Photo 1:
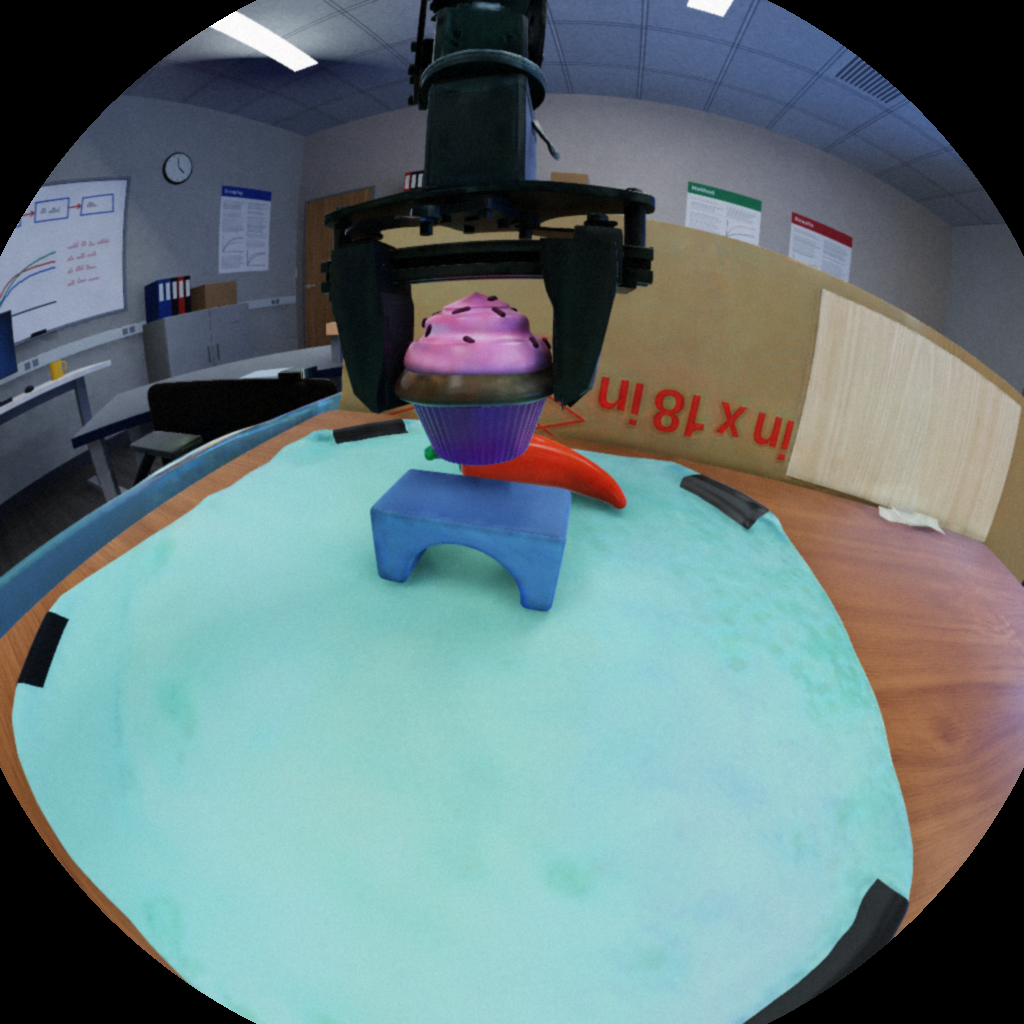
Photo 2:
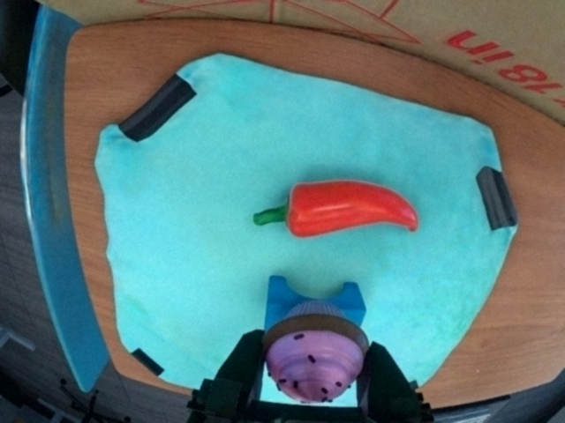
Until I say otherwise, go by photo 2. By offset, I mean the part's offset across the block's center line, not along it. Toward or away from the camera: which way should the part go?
Away from the camera
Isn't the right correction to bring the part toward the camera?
No
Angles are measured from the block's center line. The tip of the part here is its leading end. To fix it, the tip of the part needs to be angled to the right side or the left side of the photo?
It needs to be angled to the left side.
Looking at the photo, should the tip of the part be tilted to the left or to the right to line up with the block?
To the left.
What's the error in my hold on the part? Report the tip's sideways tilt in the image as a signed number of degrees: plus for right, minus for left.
4°
